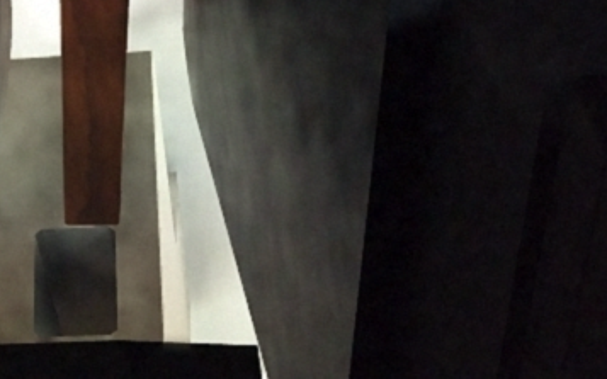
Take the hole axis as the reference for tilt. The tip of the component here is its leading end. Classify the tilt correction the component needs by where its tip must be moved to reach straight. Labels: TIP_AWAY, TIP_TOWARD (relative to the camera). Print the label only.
TIP_AWAY
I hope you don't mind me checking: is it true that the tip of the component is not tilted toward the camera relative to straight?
No
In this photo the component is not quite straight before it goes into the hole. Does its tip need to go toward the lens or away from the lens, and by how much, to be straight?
Away from the lens, 5°
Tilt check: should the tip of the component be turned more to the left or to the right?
right
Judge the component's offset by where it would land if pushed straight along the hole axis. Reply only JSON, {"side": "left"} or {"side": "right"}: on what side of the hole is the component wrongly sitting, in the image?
{"side": "right"}
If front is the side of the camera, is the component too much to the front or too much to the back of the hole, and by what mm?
Too much to the front, 2.7 mm.
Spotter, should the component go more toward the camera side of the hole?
No
